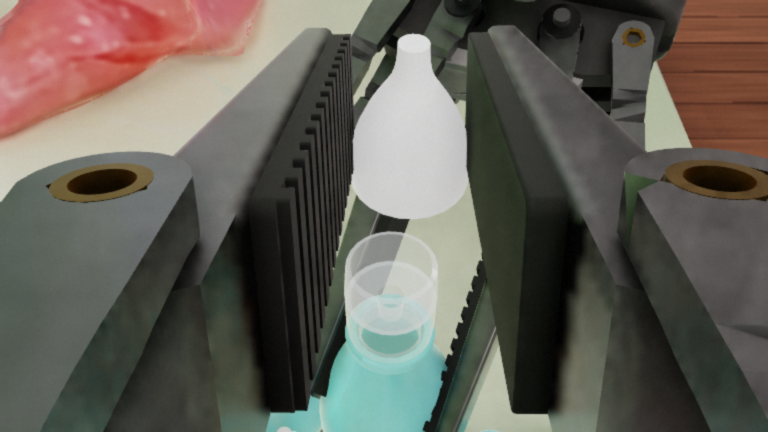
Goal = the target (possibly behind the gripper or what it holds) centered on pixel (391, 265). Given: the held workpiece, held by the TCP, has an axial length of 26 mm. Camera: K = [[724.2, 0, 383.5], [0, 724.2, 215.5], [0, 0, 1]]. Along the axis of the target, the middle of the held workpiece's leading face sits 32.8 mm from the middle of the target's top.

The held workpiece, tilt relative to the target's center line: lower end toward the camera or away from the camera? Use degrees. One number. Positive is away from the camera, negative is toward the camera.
0
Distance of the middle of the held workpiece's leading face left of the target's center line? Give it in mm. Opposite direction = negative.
-3
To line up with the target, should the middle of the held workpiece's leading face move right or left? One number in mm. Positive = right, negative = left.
-3
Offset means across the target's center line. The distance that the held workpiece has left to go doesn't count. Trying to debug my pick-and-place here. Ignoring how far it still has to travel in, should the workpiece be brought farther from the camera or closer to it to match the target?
Farther
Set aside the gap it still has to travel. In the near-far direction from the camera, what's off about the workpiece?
It's too near the camera.
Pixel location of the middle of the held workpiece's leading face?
(409, 176)
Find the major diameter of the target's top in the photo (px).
93 px
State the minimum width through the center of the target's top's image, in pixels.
73 px
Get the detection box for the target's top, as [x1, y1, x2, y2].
[344, 230, 437, 303]
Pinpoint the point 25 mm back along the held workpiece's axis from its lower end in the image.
(414, 49)
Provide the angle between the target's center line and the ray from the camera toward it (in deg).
39 degrees
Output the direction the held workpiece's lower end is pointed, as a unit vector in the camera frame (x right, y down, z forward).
[0.00, 0.67, 0.74]
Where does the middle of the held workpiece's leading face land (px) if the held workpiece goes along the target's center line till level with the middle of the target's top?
(405, 293)
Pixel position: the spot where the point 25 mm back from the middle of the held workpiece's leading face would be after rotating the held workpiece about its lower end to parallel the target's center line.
(413, 48)
